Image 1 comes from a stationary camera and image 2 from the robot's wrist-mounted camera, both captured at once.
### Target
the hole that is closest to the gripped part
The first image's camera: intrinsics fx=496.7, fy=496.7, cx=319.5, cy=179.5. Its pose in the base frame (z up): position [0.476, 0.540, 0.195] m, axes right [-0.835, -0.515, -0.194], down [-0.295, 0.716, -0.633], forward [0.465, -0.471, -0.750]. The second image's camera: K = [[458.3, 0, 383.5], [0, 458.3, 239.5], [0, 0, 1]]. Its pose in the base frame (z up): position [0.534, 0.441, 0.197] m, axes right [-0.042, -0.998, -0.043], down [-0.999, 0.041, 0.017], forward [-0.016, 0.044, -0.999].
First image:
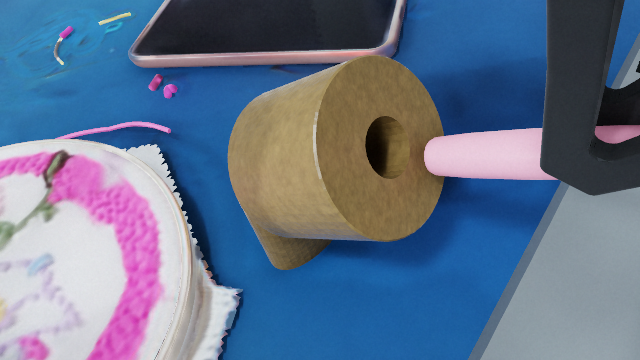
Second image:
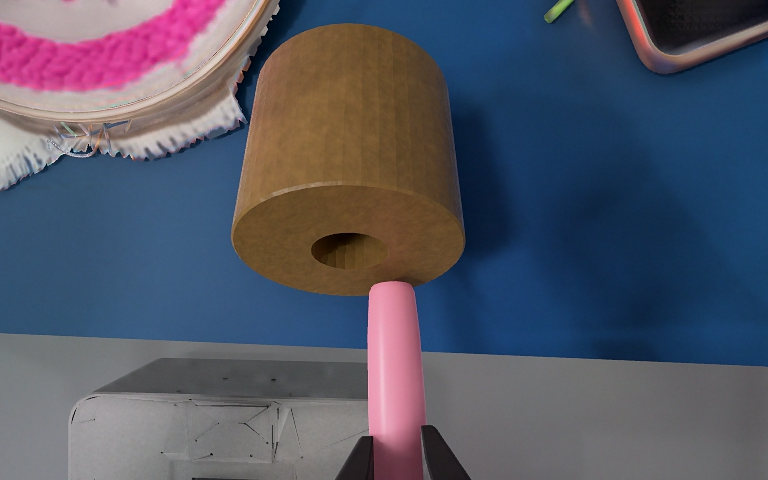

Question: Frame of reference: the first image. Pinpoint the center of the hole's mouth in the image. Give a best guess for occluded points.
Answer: (388, 147)

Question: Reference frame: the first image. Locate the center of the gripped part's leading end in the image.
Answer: (433, 156)

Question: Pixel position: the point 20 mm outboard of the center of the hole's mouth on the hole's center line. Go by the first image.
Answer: (443, 138)

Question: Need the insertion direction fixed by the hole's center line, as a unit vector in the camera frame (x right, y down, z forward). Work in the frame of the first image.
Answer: [-0.62, 0.07, 0.78]

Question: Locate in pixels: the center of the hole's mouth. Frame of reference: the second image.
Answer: (350, 252)

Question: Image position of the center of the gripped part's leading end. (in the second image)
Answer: (391, 287)

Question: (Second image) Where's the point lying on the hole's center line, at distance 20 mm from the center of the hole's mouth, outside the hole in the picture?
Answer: (347, 333)

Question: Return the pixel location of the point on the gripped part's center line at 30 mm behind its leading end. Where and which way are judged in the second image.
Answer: (397, 410)

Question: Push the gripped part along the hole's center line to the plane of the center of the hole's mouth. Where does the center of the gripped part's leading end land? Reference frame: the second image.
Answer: (391, 274)

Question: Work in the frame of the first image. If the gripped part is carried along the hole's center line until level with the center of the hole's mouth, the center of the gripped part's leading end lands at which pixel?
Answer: (424, 157)

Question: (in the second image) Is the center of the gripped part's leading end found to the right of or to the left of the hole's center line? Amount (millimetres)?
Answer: right, 10.3 mm

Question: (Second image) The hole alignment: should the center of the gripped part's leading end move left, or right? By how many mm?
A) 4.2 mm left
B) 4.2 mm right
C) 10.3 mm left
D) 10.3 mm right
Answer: C

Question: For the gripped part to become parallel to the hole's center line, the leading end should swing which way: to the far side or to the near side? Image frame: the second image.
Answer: far side

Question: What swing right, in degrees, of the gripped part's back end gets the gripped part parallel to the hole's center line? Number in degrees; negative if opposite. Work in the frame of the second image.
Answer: -1

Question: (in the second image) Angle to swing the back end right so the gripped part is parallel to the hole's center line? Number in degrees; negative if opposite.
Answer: -1

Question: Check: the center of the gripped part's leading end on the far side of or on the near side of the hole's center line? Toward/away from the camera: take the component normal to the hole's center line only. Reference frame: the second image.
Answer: far side

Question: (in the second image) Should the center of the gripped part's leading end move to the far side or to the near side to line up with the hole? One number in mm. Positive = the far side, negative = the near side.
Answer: -12.4

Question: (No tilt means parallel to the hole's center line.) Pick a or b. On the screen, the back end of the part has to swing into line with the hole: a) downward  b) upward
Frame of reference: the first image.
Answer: b

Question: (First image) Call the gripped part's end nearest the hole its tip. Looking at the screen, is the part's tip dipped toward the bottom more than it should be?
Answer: No
